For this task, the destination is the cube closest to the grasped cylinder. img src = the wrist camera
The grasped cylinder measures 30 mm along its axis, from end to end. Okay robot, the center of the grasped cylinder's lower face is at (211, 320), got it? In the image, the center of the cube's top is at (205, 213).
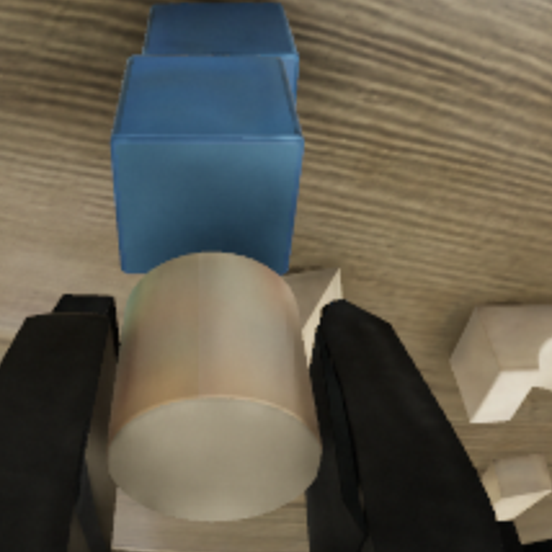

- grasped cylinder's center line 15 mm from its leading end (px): (212, 387)
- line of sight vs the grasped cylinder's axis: 42 degrees
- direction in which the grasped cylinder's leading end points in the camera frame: [-0.04, -0.53, 0.85]
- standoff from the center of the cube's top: 9.0 mm
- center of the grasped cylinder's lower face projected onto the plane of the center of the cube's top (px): (210, 282)
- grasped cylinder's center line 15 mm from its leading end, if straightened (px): (214, 394)
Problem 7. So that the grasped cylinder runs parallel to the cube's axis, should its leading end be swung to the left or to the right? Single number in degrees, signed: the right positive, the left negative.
-1
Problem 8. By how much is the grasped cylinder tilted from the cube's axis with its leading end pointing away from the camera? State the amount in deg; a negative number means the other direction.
6
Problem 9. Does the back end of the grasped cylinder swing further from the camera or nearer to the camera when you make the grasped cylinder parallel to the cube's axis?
further
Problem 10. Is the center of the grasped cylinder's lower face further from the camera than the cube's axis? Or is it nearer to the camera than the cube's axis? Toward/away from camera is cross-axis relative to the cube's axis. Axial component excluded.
further
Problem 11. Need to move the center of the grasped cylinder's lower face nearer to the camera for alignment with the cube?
yes
